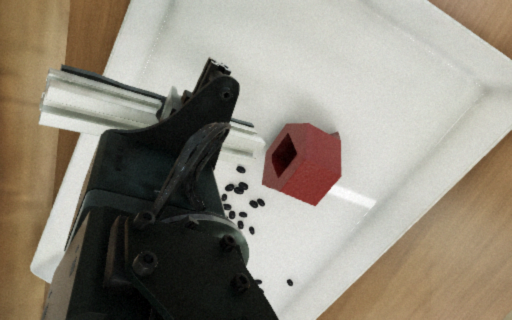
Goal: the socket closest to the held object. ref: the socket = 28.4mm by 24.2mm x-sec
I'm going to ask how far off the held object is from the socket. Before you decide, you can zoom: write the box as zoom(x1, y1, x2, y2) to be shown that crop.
zoom(130, 30, 340, 240)
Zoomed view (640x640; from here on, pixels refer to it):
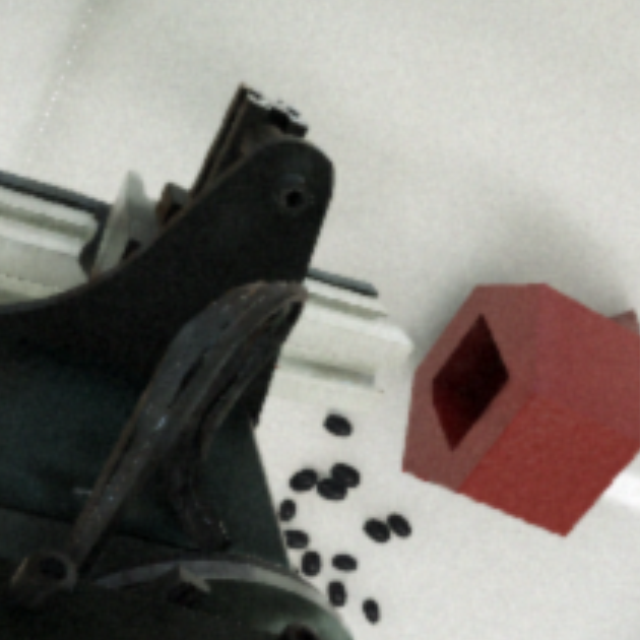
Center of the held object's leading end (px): [371, 349]
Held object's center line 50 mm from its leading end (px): [176, 299]
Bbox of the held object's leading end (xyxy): [328, 282, 419, 417]
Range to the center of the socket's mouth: 23.2 cm
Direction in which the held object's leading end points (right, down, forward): [0.76, 0.16, 0.63]
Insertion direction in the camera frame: [0.83, 0.37, 0.41]
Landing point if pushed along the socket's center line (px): [457, 389]
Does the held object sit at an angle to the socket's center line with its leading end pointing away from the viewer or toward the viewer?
Away
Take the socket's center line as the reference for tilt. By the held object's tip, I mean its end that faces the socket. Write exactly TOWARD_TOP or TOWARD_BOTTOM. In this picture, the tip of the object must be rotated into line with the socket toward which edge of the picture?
TOWARD_BOTTOM
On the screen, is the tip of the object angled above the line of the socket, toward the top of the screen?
Yes
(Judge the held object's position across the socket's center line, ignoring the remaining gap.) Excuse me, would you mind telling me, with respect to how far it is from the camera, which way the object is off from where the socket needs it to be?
Too far from the camera
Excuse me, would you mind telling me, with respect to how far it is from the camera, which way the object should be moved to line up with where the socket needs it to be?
Nearer the camera
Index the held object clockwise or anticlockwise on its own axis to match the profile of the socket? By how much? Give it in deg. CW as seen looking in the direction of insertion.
Clockwise, 2.3 deg
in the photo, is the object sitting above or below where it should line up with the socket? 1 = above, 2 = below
2
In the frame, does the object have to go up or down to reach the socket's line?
It has to go up in the frame.
